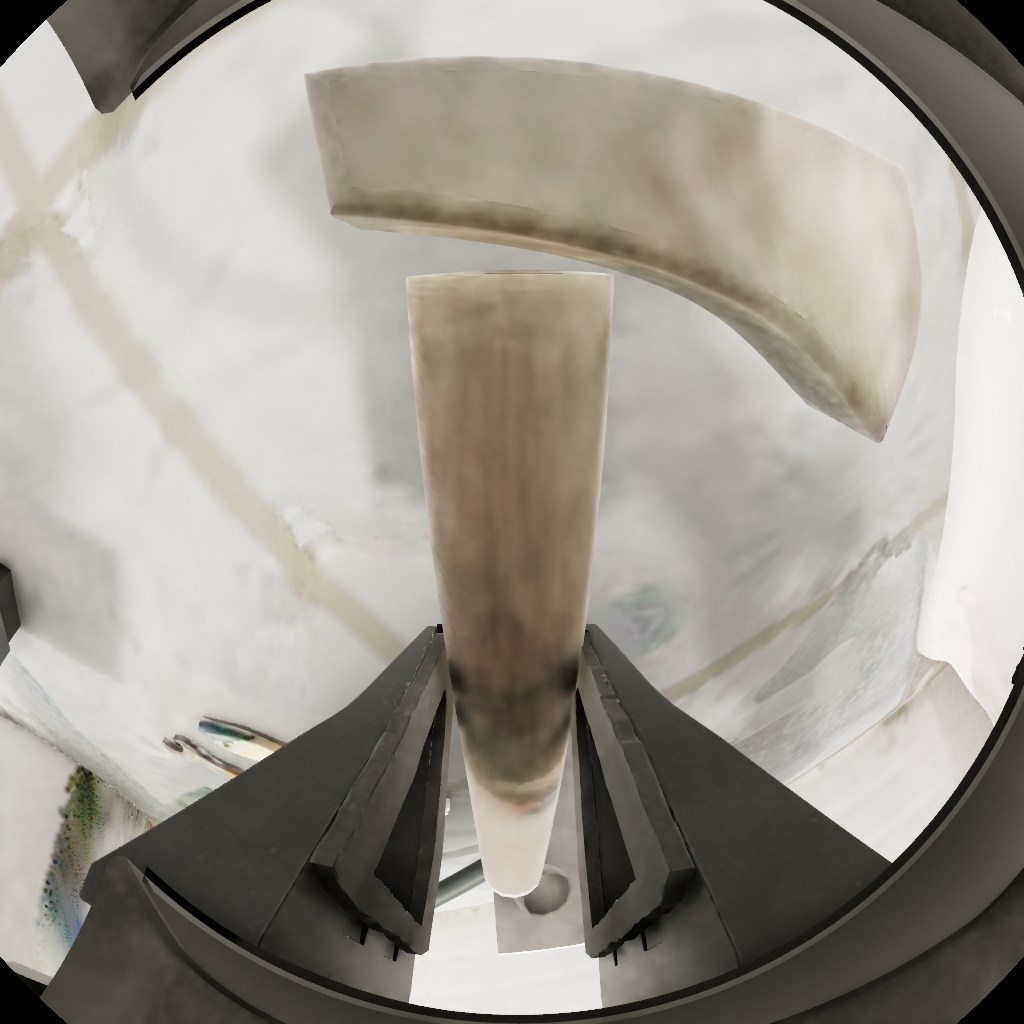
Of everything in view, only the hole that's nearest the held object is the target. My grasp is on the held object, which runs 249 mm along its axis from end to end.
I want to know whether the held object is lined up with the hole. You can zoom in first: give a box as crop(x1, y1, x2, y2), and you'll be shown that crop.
crop(370, 730, 600, 960)
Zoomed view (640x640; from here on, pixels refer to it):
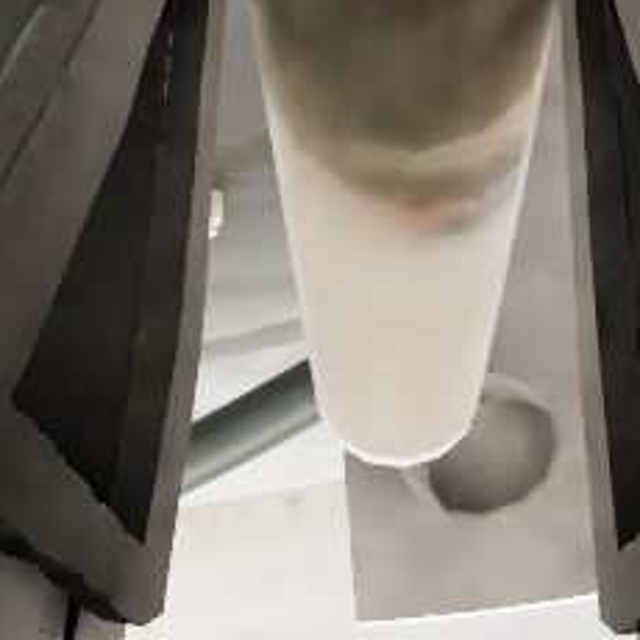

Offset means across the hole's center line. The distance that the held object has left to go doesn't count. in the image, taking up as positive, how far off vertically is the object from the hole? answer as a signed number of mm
+6 mm

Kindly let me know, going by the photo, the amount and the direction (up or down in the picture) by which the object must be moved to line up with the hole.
Down, 6 mm

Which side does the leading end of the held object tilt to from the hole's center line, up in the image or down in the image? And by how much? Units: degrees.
down, 2°

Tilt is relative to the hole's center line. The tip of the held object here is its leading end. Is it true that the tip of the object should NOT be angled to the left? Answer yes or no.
yes

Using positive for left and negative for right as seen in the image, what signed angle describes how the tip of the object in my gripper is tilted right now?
12°

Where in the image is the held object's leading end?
(397, 396)

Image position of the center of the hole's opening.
(475, 442)

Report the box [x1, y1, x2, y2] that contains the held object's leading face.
[319, 327, 477, 467]

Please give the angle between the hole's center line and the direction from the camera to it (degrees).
15°

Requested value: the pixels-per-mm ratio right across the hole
5.9

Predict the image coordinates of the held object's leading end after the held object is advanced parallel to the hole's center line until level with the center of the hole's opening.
(417, 412)

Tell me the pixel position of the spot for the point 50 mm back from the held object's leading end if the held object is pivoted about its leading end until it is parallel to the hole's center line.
(305, 318)
